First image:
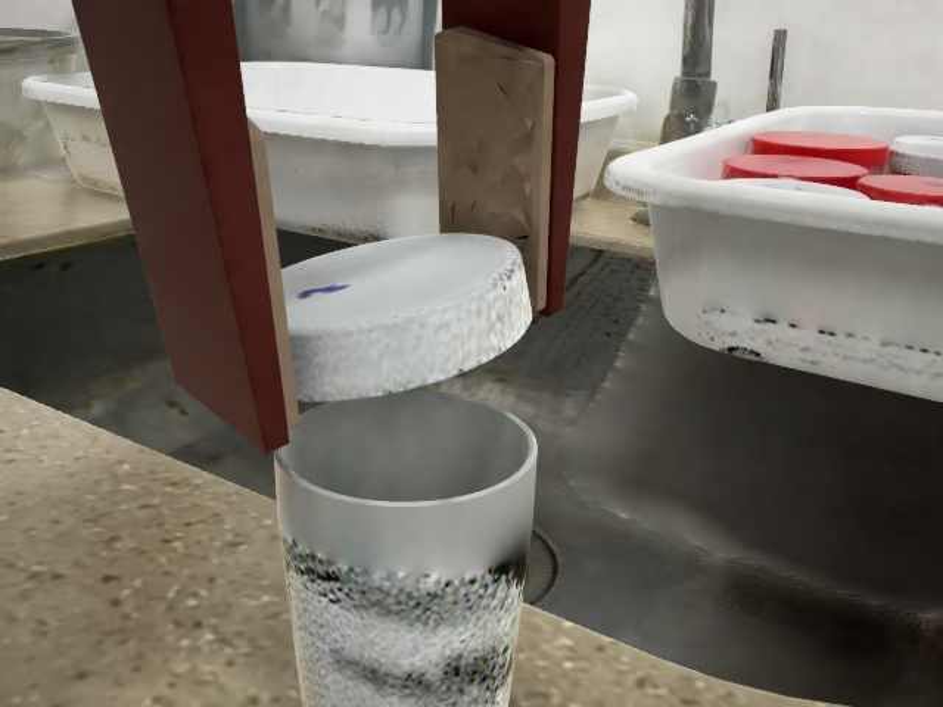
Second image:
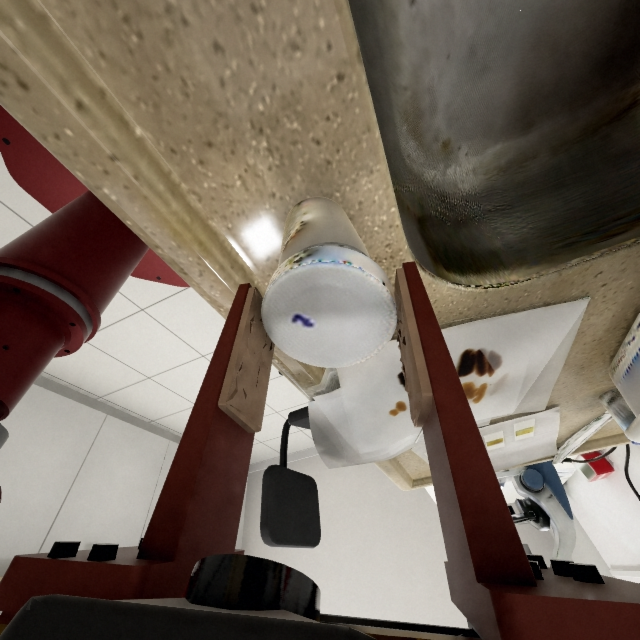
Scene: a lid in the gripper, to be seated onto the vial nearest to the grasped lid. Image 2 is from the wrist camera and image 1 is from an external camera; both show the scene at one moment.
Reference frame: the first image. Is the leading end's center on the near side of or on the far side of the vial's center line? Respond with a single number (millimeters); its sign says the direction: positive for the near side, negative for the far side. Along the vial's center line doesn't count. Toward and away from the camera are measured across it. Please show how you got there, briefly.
The first image: leading end at (387, 339), vial at (407, 439)
The second image: leading end at (329, 305), vial at (327, 288)
Let g be the gap along the axis, d the offset away from the first image's camera, and s the offset to the right in the first image
s ≈ -2.8 mm
In the first image it looks 14.5 mm out along the axis: 0.9 g + 0.43 d = 14.5
In the second image it looks 5.8 mm out along the axis: 0.62 g - 0.63 d + 0.47 s = 5.8
Solving: g = 14.6 mm, d = 3.1 mm
Answer: -3.1
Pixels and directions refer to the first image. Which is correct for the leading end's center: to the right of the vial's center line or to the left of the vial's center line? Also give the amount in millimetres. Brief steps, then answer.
Leading end at (387, 339), vial at (407, 439)
Gap along the axis ≈ 14.6 mm
Pushed straight on, it lands at (388, 430)
Its miss has a component of 18.8 px left
Scale that way ≈ 6.68 px/mm
Offset = 18.8 / 6.68 = 2.8 mm
Answer: left, 2.8 mm
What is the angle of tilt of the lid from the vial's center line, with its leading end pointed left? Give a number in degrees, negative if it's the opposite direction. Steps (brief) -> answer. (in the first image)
Leading end at (387, 339)
10 mm back along its center line: (373, 274)
If it were straight, that would be at (387, 273)
The difference has a component of 14.1 px left
At about 7.05 px/mm, that's 14.1 / 7.05 = 2.0 mm
Its rear end leans asin(2.0 / 10) = 12° that way, so its leading end points right
Answer: -12
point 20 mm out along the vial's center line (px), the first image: (407, 311)
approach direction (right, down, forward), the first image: [-0.03, 0.94, 0.35]
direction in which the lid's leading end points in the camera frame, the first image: [0.17, 0.92, 0.35]
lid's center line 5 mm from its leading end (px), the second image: (328, 314)
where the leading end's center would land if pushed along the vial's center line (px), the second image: (325, 279)
